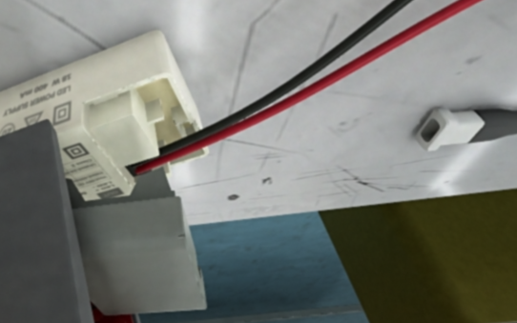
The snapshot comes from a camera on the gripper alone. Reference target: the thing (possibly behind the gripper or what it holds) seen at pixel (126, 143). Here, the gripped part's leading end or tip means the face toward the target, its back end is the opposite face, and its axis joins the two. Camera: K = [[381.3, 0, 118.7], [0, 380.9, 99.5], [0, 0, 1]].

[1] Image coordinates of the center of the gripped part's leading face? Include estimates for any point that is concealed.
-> [131, 212]
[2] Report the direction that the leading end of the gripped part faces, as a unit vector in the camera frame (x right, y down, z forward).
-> [0.01, -0.71, 0.70]
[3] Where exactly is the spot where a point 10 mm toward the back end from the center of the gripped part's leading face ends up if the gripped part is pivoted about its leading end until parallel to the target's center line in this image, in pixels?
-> [134, 253]
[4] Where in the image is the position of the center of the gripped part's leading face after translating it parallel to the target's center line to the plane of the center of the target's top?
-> [125, 144]
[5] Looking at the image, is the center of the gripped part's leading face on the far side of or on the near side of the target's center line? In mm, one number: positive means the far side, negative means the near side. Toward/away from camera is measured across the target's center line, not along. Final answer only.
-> 1
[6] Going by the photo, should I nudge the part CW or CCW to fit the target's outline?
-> Nudge it 11° CCW.
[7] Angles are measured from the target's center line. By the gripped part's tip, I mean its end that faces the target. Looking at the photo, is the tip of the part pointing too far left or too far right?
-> It's pointing too far right.
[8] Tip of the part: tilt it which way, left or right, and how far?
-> 4° to the left
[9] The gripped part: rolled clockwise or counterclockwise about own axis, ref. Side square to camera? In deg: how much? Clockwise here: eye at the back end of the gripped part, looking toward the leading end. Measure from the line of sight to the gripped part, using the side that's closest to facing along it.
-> 13 deg counterclockwise
